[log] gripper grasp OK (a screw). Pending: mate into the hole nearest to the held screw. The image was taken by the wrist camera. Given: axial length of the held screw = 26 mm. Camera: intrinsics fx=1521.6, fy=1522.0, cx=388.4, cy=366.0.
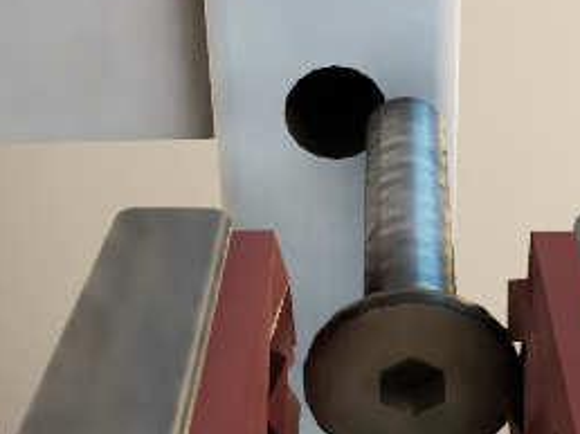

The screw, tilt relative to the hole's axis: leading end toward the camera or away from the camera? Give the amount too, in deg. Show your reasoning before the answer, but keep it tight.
If it were straight, the screw would be seen about 28° from end-on
It's seen about 28° from end-on
Its back end leans 28 - 28 = 0°
Final answer: 0°
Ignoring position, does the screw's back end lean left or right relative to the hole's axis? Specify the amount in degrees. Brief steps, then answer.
Leading end at [405, 127]
20 mm back along its center line: [410, 316]
If it were straight, that would be at [421, 315]
The difference has a component of 11.0 px left
At about 19.97 px/mm, that's 11.0 / 19.97 = 0.6 mm
Its back end leans asin(0.6 / 20) = 2° that way, so its leading end points right
Final answer: 2° left
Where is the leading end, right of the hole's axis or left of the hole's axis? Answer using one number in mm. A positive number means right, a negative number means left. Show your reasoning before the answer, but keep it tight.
Leading end at [405, 127], hole at [335, 113]
Gap along the axis ≈ 2.6 mm
Pushed straight in, it lands at [403, 108]
Its miss has a component of 68.3 px right
Scale that way ≈ 16.13 px/mm
Offset = 68.3 / 16.13 = 4.2 mm
Final answer: +4.2
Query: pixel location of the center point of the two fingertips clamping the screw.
[400, 379]
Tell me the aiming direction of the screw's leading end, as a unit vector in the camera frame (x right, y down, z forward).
[0.00, -0.60, 0.80]
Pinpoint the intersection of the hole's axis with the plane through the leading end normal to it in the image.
[335, 133]
